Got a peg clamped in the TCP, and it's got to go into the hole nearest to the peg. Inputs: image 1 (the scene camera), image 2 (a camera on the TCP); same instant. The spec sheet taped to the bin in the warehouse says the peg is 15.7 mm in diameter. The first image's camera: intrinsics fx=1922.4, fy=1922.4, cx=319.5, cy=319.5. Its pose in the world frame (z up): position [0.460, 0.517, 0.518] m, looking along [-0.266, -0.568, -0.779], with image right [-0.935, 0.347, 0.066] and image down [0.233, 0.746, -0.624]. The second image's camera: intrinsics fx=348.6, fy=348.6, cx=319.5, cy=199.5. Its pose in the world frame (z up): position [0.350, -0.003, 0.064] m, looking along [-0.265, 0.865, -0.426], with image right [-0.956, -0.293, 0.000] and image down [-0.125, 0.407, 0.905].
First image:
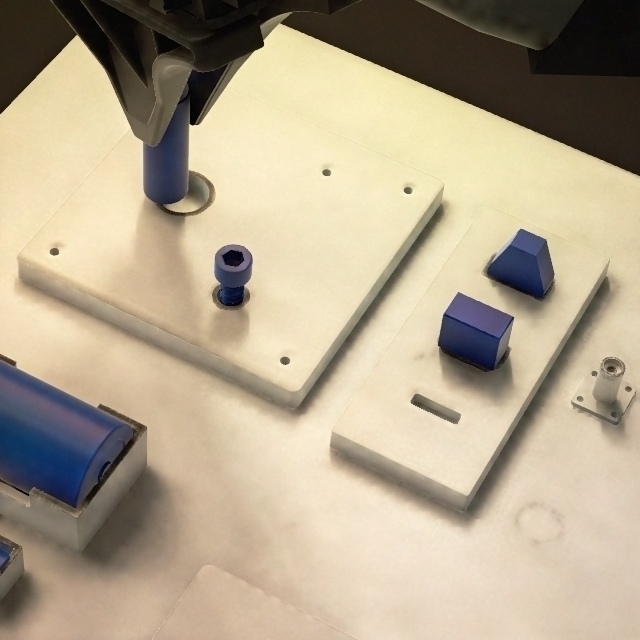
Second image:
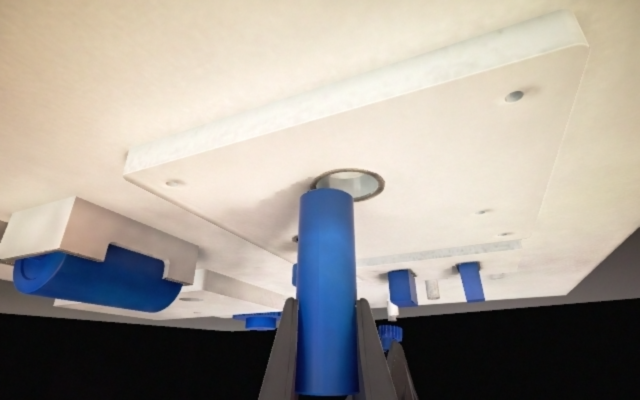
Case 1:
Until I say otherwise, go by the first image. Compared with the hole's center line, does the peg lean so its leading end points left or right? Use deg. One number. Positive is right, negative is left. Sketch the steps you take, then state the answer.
Leading end at (165, 188)
20 mm back along its center line: (165, 149)
If it were straight, that would be at (165, 148)
The difference has a component of 0.1 px right
At about 2.95 px/mm, that's 0.1 / 2.95 = 0.0 mm
Its back end leans asin(0.0 / 20) = 0° that way
Answer: 0

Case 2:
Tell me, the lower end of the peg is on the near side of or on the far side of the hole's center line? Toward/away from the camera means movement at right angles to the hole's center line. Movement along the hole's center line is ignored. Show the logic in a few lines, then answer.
The first image: leading end at (165, 188), hole at (182, 193)
The second image: leading end at (326, 199), hole at (347, 187)
Let g be the gap along the axis, d the offset away from the first image's camera, and s the offset to the right in the first image
s ≈ -6.0 mm
In the first image it looks 1.5 mm out along the axis: 0.67 g + 0.74 d = 1.5
In the second image it looks 3.3 mm out along the axis: 0.89 g - 0.35 d + 0.29 s = 3.3
Solving: g = 4.8 mm, d = -2.3 mm
Answer: Near side

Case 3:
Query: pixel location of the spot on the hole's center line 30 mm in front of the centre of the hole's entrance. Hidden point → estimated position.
(183, 133)

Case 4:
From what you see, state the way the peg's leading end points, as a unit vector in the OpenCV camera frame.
[-0.07, 0.61, 0.79]

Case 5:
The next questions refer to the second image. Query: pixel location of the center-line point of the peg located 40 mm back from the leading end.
(326, 349)

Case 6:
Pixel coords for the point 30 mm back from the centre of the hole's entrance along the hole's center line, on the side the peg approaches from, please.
(350, 288)

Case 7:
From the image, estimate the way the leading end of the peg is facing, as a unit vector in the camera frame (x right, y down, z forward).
[0.01, -0.91, 0.42]

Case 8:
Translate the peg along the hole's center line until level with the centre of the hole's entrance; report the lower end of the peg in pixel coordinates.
(326, 184)

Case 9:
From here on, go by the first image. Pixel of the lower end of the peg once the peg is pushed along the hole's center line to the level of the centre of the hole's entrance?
(165, 197)

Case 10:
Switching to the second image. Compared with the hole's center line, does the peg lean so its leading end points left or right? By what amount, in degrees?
0 degrees
